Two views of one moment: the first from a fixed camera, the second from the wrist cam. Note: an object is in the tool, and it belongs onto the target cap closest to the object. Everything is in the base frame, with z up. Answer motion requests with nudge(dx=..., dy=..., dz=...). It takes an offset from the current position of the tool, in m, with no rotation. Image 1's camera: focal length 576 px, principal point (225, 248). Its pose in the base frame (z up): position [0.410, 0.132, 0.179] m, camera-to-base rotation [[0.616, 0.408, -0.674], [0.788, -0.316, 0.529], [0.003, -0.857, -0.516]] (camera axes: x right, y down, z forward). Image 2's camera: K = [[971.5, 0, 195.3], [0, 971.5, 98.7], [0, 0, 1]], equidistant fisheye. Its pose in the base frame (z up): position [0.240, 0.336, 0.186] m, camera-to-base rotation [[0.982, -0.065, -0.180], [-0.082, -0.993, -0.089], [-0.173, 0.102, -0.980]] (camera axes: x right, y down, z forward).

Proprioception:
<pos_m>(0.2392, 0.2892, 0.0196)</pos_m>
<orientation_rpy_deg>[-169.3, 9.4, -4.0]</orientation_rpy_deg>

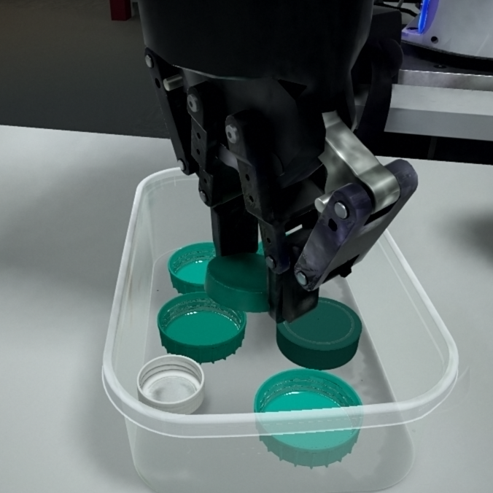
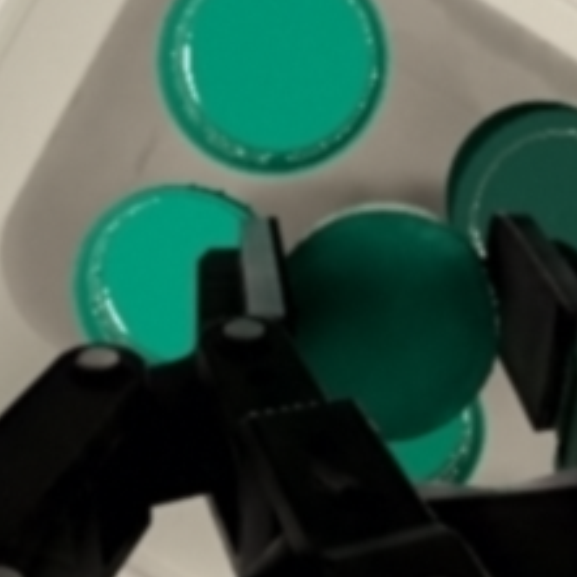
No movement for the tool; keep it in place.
nudge(dx=0.0000, dy=0.0000, dz=0.0000)

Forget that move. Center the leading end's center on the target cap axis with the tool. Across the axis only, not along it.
nudge(dx=-0.0013, dy=-0.0259, dz=0.0000)
